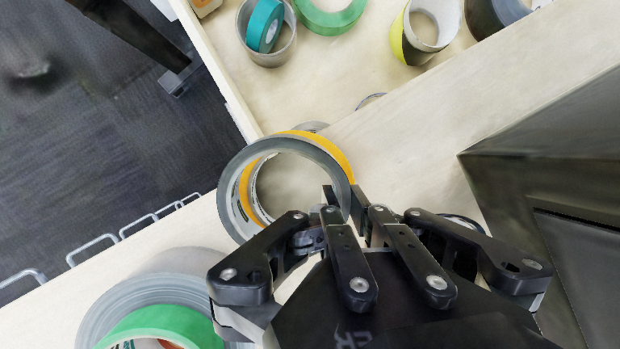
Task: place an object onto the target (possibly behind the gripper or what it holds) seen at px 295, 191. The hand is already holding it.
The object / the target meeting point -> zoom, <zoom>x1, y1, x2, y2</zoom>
<zoom>150, 50, 410, 310</zoom>
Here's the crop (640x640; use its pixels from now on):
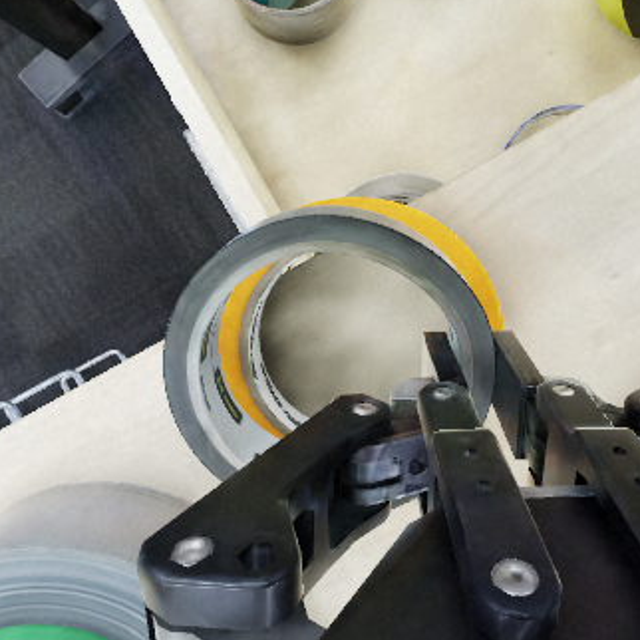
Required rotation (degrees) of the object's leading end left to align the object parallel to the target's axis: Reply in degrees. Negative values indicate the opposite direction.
1
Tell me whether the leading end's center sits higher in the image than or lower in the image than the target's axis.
higher
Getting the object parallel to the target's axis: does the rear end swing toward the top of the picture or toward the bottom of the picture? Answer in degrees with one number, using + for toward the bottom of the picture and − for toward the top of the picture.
-10
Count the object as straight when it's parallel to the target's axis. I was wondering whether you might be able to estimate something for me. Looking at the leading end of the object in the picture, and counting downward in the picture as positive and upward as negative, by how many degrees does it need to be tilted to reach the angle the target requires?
+10°
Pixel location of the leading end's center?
(335, 350)
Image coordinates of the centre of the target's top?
(357, 348)
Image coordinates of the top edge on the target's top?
(355, 194)
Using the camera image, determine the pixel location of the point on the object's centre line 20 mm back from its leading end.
(332, 375)
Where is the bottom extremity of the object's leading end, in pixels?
(338, 476)
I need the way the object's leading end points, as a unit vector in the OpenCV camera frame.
[-0.06, -0.29, 0.95]
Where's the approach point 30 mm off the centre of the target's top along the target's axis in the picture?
(358, 367)
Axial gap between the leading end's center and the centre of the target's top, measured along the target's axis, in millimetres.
Unclear when looking along the axis: probably 10 to 31 mm. A side view would settle it.
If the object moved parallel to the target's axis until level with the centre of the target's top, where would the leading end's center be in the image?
(336, 342)
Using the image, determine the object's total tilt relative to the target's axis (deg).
10°
